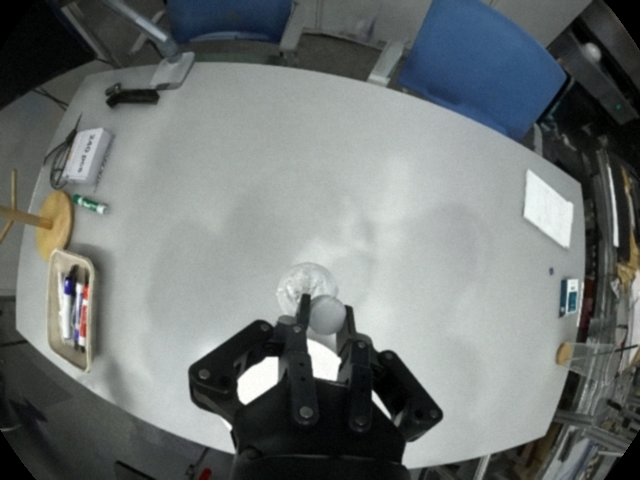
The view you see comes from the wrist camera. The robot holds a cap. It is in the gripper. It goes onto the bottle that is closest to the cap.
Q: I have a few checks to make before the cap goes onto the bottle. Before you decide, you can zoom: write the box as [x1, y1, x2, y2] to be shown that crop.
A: [270, 250, 370, 350]
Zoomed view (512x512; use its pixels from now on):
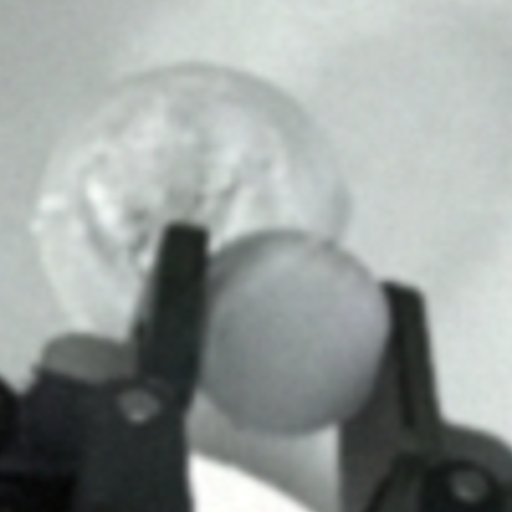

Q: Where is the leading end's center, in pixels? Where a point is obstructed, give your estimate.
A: (276, 325)

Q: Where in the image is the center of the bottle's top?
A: (205, 248)

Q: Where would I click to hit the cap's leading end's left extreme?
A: (176, 326)

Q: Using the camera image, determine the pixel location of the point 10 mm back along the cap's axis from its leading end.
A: (287, 336)

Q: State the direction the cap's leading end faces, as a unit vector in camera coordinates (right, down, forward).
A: [-0.13, 0.12, 0.98]

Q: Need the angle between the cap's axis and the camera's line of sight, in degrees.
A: 13 deg

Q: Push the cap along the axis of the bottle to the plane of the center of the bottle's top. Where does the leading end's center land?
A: (272, 317)

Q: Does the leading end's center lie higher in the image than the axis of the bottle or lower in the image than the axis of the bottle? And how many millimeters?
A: lower, 10.9 mm

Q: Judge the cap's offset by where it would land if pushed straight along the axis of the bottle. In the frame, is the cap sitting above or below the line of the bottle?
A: Below

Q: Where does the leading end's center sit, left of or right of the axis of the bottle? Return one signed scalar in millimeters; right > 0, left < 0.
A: 10.3

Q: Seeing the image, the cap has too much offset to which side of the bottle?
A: The right
